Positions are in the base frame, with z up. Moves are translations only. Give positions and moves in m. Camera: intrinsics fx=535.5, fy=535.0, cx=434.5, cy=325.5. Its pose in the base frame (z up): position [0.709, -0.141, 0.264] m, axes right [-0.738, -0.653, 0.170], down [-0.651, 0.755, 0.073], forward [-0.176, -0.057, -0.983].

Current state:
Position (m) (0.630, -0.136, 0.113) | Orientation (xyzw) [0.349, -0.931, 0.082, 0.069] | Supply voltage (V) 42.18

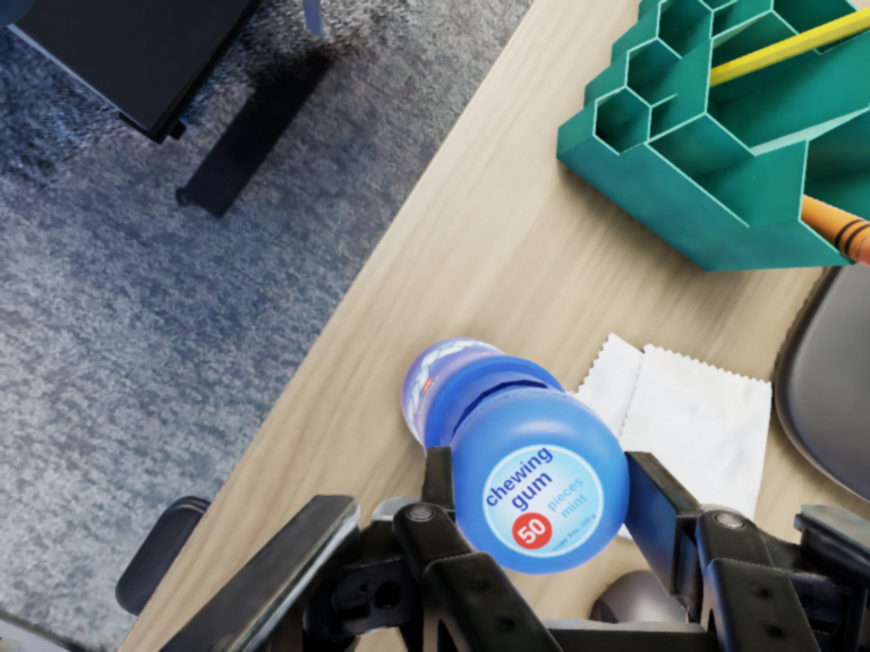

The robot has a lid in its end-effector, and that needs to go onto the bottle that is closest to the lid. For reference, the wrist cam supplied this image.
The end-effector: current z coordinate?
0.113 m

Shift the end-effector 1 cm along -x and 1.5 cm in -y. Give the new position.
(0.620, -0.151, 0.113)
